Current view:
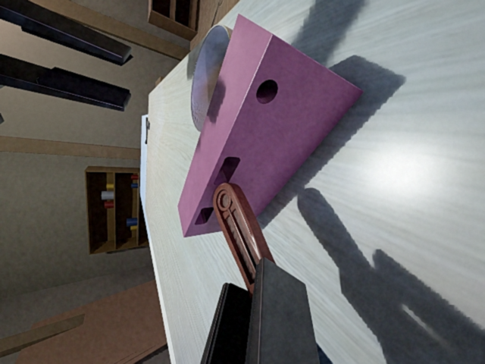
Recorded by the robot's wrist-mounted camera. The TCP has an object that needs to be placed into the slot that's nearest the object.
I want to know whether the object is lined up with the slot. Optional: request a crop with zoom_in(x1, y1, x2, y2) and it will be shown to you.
zoom_in(150, 120, 300, 270)
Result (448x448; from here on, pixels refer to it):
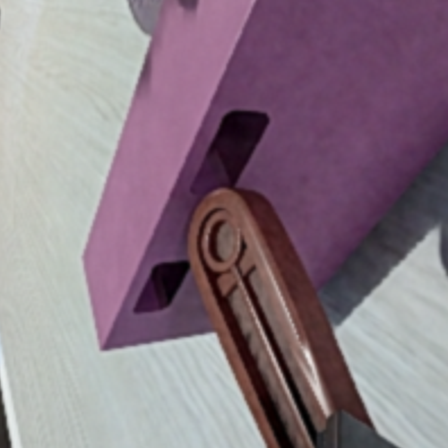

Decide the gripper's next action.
Swing the object's back end 2° closer to the camera, pivoting on its leading end. Turn it 12° counterclockwise, as seen from its back end. Move the object 8.0 mm right and 12.0 mm closer to the camera. Then slide it straight in.
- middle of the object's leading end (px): (214, 200)
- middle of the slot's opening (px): (228, 155)
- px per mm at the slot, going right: 3.9
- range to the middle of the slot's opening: 13.7 cm
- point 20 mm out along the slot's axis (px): (255, 215)
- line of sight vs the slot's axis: 51°
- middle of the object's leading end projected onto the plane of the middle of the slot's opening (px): (211, 192)
